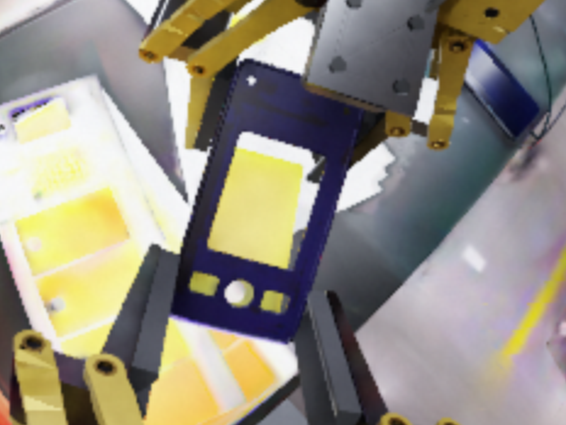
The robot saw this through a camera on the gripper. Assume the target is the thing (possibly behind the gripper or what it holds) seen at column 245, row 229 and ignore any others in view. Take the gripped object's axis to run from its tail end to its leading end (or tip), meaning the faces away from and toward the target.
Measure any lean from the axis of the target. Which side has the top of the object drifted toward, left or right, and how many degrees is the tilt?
Left, 4°

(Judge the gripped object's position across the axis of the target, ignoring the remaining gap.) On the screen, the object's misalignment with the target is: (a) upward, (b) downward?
(b) downward

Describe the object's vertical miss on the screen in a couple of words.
Too far down

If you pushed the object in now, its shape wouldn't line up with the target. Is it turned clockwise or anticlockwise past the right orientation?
It's turned clockwise past it.

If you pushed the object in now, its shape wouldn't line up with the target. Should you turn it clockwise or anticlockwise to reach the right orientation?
Turn it anticlockwise.

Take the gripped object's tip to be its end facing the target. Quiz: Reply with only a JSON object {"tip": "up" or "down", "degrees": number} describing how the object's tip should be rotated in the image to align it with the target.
{"tip": "down", "degrees": 26}

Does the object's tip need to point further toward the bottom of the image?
Yes

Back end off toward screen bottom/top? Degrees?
Toward screen bottom, 26°
